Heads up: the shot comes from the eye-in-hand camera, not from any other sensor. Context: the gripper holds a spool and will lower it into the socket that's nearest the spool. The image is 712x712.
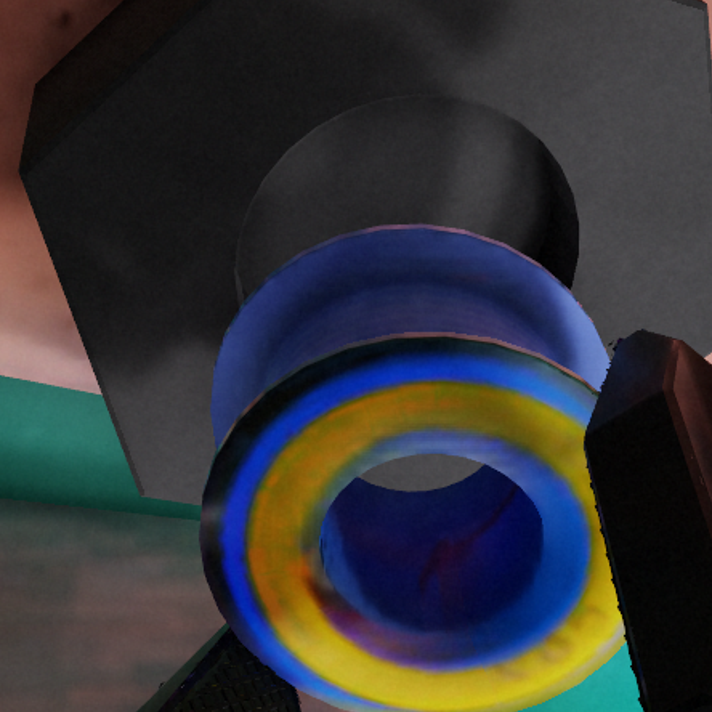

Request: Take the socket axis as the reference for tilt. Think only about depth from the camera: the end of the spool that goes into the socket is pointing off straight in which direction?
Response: Away from the camera
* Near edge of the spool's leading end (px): x=347, y=230
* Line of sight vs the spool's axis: 33°
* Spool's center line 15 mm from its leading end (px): x=406, y=495
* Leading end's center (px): x=413, y=410
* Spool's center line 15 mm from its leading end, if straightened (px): x=441, y=495
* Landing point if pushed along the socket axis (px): x=371, y=288
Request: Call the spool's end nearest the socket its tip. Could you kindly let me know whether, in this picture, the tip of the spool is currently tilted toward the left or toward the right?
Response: The tip is tilted toward the right.
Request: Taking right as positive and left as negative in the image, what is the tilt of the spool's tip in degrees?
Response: 12°
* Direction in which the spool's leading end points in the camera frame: [0.01, -0.46, 0.89]
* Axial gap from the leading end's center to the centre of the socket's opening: 28.0 mm
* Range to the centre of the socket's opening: 16.2 cm
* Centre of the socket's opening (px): x=411, y=263
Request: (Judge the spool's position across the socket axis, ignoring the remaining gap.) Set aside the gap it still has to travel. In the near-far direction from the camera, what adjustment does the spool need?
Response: Move it nearer the camera.
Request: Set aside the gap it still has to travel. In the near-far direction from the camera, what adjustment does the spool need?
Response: Move it nearer the camera.
